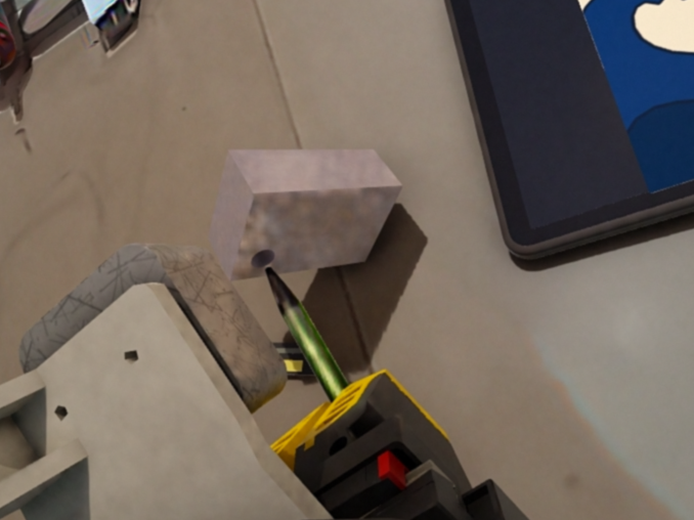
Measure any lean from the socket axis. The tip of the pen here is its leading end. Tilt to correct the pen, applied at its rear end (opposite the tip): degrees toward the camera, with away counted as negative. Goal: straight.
12°
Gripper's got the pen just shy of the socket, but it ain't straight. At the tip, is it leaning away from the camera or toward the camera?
Toward
